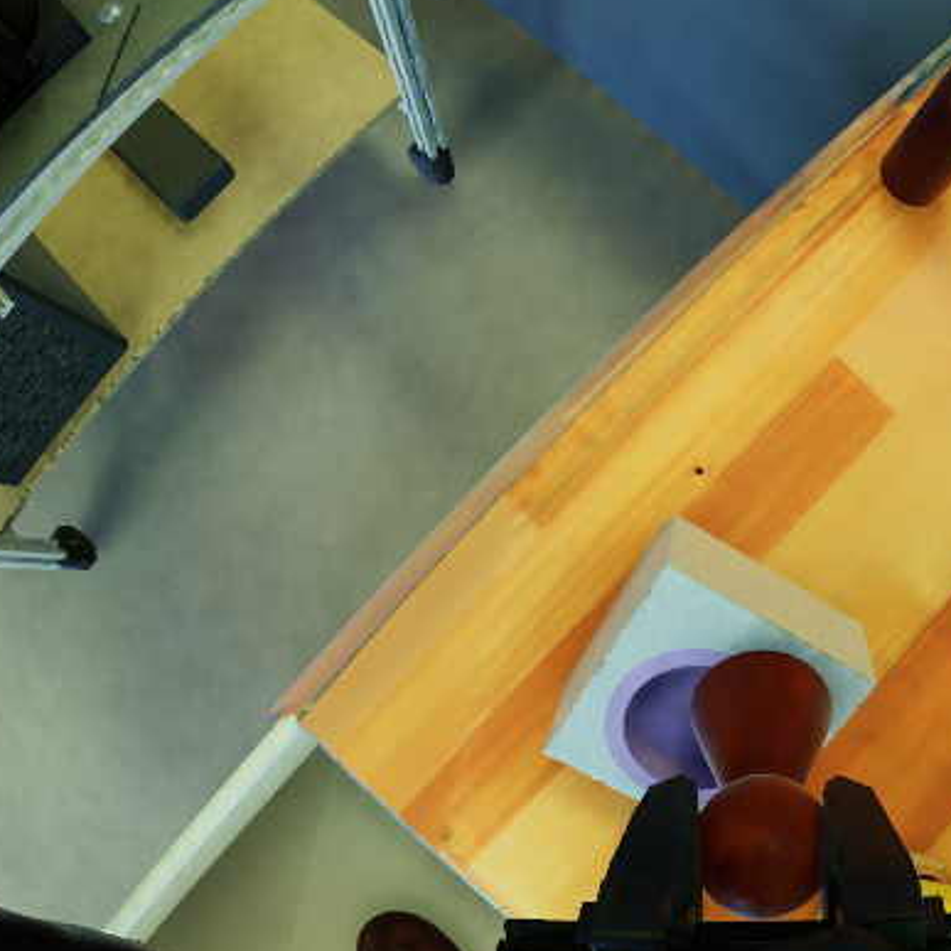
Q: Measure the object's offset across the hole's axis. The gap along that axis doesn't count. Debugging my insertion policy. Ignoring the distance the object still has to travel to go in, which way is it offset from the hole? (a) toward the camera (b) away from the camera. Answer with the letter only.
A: a
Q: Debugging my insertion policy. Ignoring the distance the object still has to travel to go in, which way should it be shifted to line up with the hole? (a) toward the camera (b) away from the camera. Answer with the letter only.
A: b
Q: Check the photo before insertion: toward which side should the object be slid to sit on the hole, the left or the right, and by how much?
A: The left, 17.6 mm
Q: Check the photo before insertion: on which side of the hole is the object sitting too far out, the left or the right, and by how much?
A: The right, 17.6 mm
